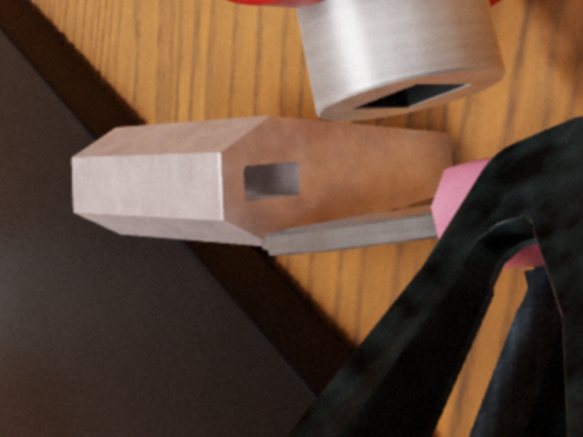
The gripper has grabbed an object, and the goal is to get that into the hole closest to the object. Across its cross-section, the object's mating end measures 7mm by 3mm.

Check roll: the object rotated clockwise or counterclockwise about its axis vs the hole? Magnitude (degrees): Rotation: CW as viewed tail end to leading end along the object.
8° counterclockwise

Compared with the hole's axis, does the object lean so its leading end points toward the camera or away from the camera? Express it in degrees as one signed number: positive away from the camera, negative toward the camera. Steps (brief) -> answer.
If it were straight, the object would be seen about 31° from end-on
It's seen about 37° from end-on
Its tail end leans 37 - 31 = 6° away from the camera, so its leading end points toward the camera
So: -6

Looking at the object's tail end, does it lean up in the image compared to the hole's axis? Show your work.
Leading end at (263, 244)
30 mm back along its center line: (417, 223)
If it were straight, that would be at (397, 255)
The difference has a component of 33.0 px up in the image
At about 8.58 px/mm, that's 33.0 / 8.58 = 3.8 mm
Its tail end leans asin(3.8 / 30) = 7° that way, so its leading end points down in the image
So: yes

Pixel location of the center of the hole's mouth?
(272, 180)

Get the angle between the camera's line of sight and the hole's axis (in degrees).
31

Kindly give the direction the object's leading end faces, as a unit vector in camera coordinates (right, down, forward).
[-0.75, 0.22, 0.63]

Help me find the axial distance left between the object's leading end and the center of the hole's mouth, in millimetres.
0.2

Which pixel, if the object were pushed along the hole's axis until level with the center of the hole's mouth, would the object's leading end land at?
(262, 244)

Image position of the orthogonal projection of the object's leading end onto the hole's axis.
(273, 180)
